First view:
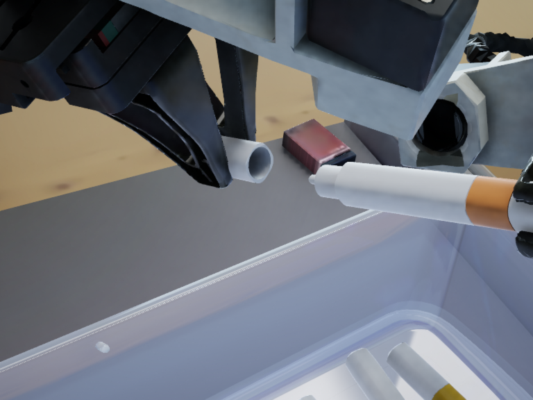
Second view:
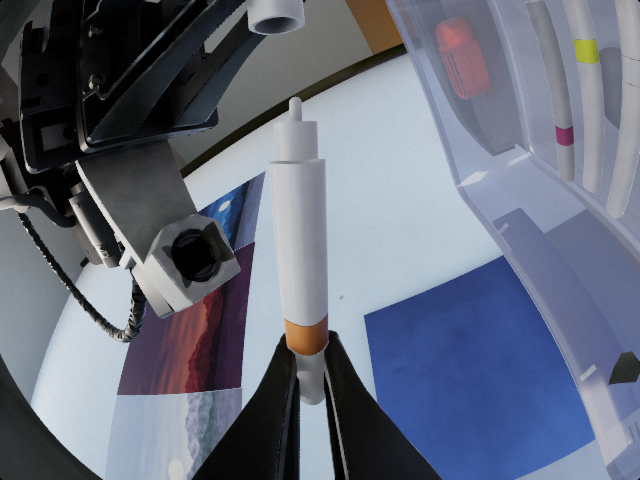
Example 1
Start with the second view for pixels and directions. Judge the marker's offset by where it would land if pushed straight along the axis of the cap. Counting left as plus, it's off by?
-3 mm
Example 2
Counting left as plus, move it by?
3 mm
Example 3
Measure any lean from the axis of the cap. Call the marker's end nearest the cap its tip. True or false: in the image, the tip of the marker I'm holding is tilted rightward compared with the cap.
True
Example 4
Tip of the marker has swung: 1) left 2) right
2
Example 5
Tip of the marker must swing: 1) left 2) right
1
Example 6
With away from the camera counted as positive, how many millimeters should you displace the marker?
2 mm
